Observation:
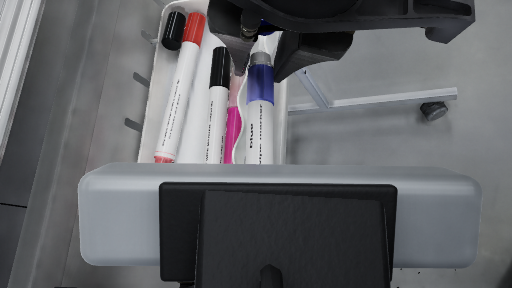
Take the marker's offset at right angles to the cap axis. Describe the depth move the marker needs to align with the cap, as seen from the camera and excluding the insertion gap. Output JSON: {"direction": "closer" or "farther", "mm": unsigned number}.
{"direction": "farther", "mm": 3.1}
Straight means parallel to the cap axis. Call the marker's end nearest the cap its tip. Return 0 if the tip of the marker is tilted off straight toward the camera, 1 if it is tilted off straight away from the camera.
0
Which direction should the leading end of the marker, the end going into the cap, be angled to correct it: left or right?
right
